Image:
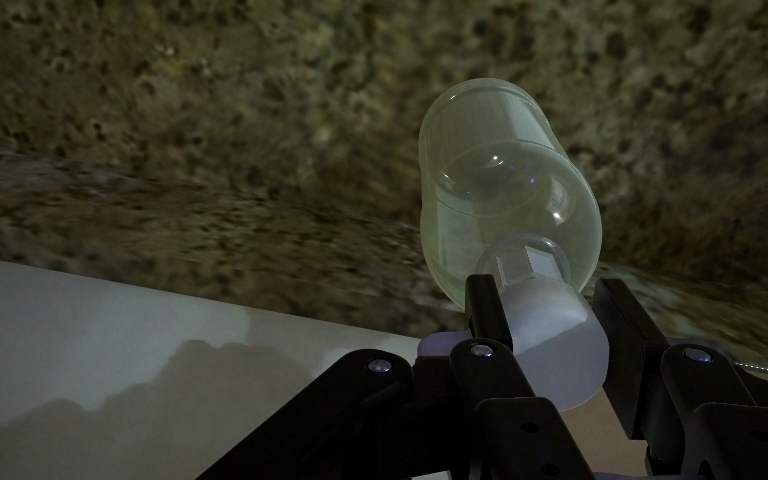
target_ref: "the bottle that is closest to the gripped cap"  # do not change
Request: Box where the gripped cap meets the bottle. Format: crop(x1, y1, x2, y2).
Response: crop(430, 200, 660, 430)
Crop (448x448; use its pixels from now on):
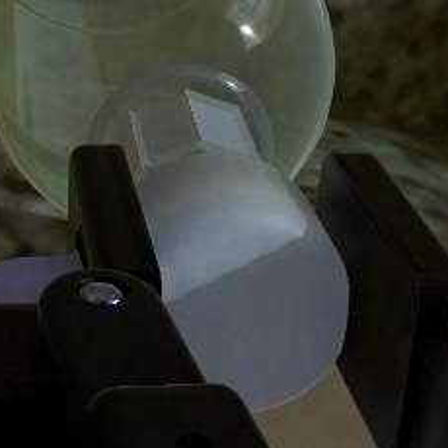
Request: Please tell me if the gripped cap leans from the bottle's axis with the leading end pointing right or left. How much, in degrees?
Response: Left, 2°
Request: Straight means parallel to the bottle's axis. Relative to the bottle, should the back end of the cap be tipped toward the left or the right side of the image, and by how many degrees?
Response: Toward the left side, 2 degrees
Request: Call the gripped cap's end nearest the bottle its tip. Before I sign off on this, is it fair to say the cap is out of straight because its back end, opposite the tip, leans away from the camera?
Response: No
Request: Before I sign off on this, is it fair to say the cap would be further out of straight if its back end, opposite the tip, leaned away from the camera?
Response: No
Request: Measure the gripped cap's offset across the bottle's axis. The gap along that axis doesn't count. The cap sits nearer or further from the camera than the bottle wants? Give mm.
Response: Nearer, 1.6 mm.
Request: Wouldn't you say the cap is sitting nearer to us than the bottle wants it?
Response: Yes
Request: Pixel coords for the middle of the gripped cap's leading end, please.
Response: [211, 251]
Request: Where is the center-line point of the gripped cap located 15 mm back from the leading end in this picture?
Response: [232, 302]
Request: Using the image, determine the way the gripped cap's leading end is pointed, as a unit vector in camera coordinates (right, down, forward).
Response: [0.05, -0.28, 0.96]
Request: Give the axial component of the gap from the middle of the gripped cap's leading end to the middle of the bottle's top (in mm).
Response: 12.8 mm
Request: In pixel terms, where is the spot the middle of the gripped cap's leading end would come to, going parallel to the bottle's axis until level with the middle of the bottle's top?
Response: [196, 201]
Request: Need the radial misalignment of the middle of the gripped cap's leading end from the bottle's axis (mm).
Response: 1.6 mm
